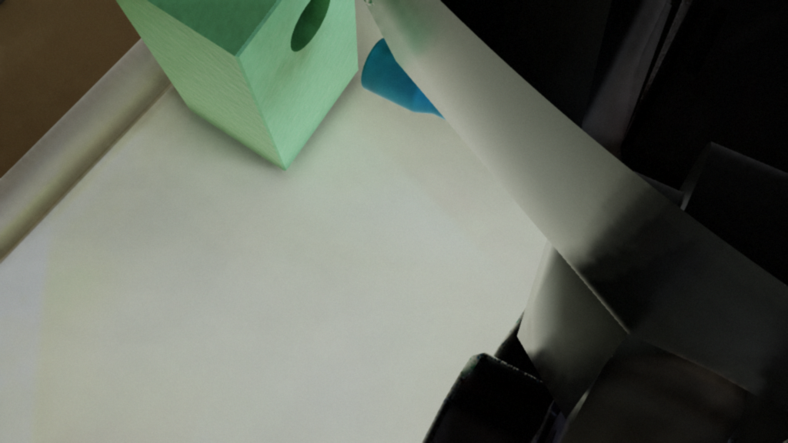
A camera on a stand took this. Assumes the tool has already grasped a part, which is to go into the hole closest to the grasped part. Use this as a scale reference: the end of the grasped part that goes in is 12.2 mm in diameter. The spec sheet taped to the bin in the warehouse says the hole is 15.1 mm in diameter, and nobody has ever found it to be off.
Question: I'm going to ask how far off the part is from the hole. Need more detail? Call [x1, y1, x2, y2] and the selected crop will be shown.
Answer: [240, 0, 410, 170]
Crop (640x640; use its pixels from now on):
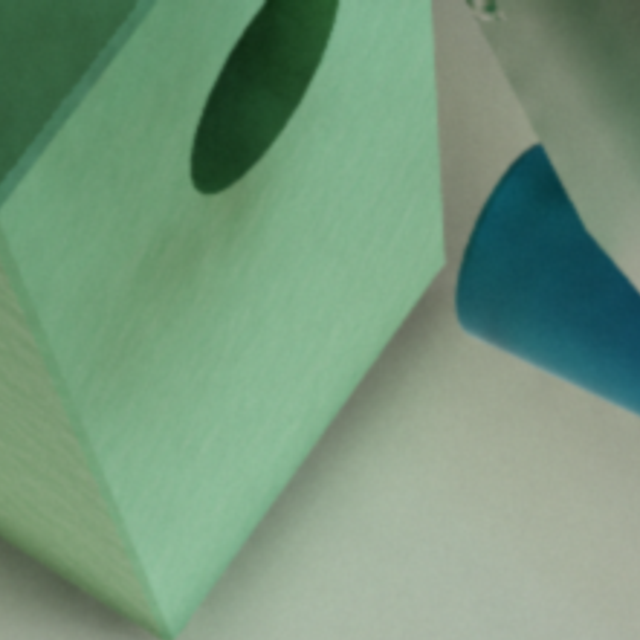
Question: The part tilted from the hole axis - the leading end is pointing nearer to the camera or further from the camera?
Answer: Further
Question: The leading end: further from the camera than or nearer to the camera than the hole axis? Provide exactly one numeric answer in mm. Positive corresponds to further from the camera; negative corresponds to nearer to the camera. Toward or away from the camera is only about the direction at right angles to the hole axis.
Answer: 1.6
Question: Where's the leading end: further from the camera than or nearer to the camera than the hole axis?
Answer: Further
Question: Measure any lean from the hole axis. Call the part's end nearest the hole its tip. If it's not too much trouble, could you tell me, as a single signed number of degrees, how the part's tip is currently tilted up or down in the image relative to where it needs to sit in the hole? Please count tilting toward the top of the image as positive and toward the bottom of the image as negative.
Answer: -6°
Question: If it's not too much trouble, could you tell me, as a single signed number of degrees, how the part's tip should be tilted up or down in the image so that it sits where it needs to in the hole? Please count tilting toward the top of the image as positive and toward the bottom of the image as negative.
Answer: +6°
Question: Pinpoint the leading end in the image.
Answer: (505, 235)
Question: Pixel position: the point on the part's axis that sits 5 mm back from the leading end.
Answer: (579, 271)
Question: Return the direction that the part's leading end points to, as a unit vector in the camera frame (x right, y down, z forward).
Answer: [-0.86, -0.46, 0.21]
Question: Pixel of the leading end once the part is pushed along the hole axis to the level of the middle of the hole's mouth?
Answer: (271, 89)
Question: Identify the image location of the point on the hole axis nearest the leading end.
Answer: (502, 227)
